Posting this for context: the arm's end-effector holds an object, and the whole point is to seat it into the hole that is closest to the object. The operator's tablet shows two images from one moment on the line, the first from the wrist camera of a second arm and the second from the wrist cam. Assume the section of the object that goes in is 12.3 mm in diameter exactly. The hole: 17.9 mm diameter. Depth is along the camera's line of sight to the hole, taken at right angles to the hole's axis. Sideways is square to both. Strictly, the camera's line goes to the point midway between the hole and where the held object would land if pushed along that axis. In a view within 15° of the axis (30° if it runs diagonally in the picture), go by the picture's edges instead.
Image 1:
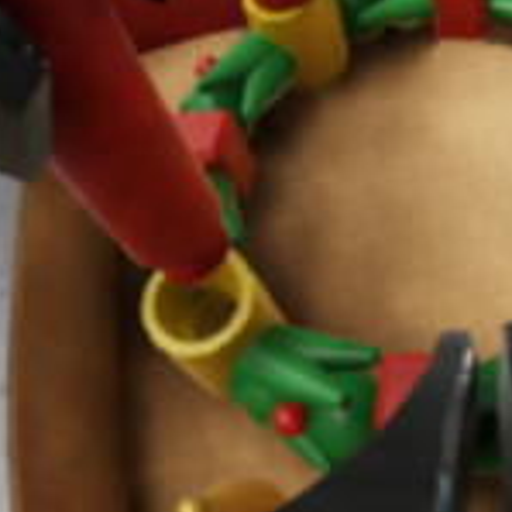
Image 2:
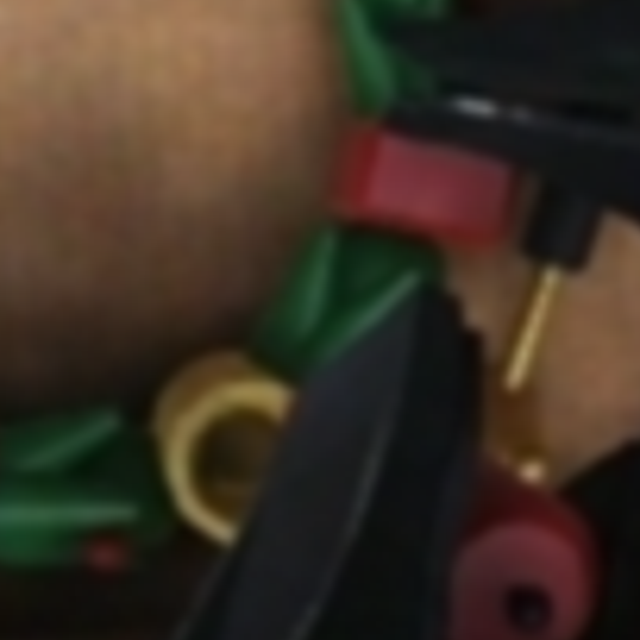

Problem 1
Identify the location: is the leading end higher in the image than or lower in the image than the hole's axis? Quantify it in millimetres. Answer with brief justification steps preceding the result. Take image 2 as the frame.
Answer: Leading end at [328, 425], hole at [253, 463]
Gap along the axis ≈ 24.7 mm
Pushed straight in, it lands at [294, 392]
Its miss has a component of 69.6 px toward the top of the picture
Scale that way ≈ 7.04 px/mm
Offset = 69.6 / 7.04 = 9.9 mm
So: higher, 9.9 mm
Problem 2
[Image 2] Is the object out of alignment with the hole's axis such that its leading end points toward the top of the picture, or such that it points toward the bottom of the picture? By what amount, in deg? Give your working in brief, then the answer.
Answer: Leading end at [328, 425]
50 mm back along its center line: [443, 530]
If it were straight, that would be at [433, 528]
The difference has a component of 3.0 px toward the bottom of the picture
At about 10.8 px/mm, that's 3.0 / 10.8 = 0.3 mm
Its back end leans asin(0.3 / 50) = 0° that way
So: 0°
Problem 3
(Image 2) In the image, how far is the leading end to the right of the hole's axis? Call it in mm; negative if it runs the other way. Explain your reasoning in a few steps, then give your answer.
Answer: Leading end at [328, 425], hole at [253, 463]
Gap along the axis ≈ 24.7 mm
Pushed straight in, it lands at [294, 392]
Its miss has a component of 41.4 px to the right
Scale that way ≈ 7.16 px/mm
Offset = 41.4 / 7.16 = 5.8 mm
So: 5.8
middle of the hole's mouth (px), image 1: [196, 297]
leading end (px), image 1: [196, 253]
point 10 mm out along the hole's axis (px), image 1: [176, 274]
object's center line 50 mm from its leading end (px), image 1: [38, 27]
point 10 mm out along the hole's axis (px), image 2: [263, 479]
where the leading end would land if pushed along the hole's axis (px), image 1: [245, 317]
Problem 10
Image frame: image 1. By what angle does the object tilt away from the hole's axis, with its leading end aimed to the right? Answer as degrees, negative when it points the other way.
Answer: 1
